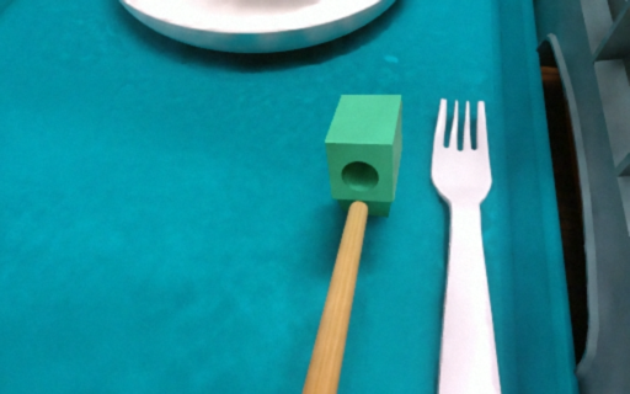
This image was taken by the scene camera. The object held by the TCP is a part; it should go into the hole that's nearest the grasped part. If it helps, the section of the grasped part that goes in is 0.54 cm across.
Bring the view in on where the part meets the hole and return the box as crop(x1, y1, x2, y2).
crop(280, 120, 470, 310)
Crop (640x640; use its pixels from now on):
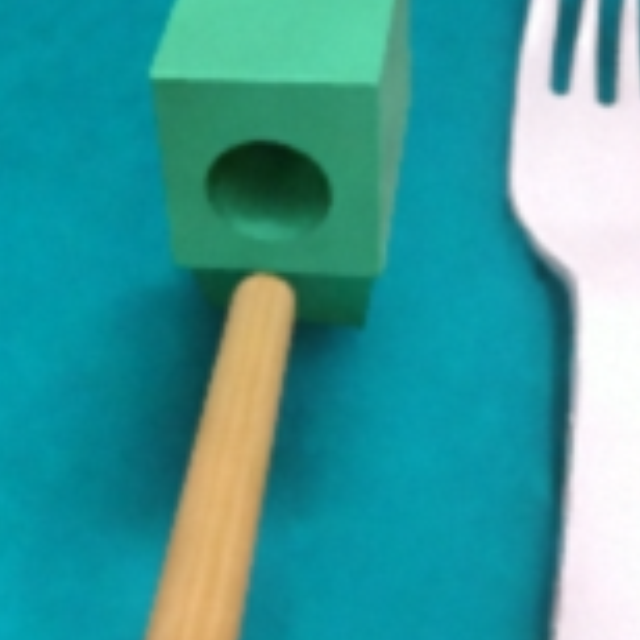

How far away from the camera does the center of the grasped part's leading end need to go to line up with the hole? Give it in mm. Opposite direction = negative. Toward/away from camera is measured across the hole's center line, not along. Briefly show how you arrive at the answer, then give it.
Leading end at [266, 292], hole at [268, 191]
Gap along the axis ≈ 11.9 mm
Pushed straight in, it lands at [287, 201]
Its miss has a component of 5.2 px away from the camera
Scale that way ≈ 9.08 px/mm
Offset = 5.2 / 9.08 = 0.6 mm
Answer: -0.6

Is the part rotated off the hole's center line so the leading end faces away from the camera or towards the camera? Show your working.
Leading end at [266, 292]
20 mm back along its center line: [228, 469]
If it were straight, that would be at [223, 475]
The difference has a component of 6.6 px towards the camera
At about 9.3 px/mm, that's 6.6 / 9.3 = 0.7 mm
Its rear end leans asin(0.7 / 20) = 2° that way, so its leading end points away from the camera
Answer: away
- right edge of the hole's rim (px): [330, 206]
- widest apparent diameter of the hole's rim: 128 px
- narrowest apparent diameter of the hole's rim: 99 px
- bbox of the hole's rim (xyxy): [204, 140, 331, 241]
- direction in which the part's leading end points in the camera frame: [0.20, -0.62, 0.76]
